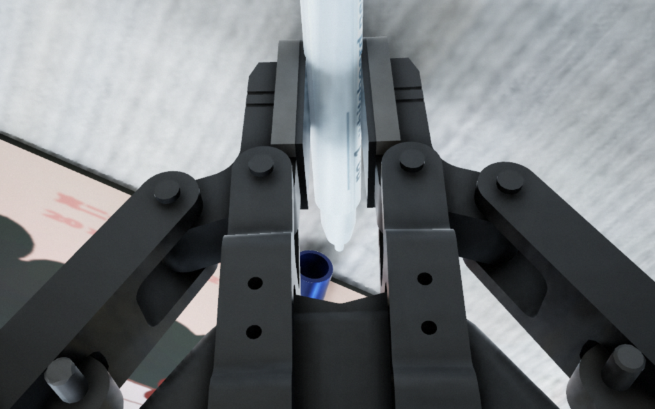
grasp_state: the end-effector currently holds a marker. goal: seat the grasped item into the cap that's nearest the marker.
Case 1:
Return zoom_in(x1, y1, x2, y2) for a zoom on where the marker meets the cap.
zoom_in(240, 150, 420, 330)
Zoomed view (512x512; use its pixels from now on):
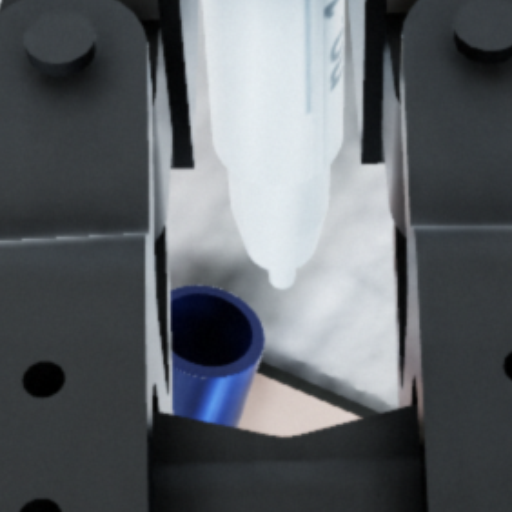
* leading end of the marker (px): (282, 278)
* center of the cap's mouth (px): (205, 329)
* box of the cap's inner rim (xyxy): [159, 293, 252, 366]
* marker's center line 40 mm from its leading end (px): (274, 49)
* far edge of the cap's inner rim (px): (216, 295)
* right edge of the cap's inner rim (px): (251, 343)
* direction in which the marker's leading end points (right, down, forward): [0.03, 0.62, 0.79]
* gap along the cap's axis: 15 mm
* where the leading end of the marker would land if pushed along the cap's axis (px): (257, 358)
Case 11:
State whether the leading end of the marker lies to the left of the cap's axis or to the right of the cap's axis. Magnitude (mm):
right, 7 mm
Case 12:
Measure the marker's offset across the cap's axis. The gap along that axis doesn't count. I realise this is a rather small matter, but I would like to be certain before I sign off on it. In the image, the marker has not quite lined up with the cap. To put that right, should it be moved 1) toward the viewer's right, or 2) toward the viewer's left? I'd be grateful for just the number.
2
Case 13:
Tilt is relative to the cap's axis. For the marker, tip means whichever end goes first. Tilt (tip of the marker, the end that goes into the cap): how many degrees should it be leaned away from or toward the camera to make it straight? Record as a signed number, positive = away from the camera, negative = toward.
-11°
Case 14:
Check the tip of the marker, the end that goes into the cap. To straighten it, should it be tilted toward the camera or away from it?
Toward the camera
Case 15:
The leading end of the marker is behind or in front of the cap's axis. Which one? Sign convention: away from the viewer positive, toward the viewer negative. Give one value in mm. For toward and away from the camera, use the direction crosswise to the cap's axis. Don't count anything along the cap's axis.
-2
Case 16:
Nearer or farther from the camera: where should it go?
farther
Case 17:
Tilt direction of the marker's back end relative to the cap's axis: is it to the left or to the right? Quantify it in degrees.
left, 11°
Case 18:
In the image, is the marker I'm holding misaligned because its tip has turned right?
Yes
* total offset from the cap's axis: 7 mm
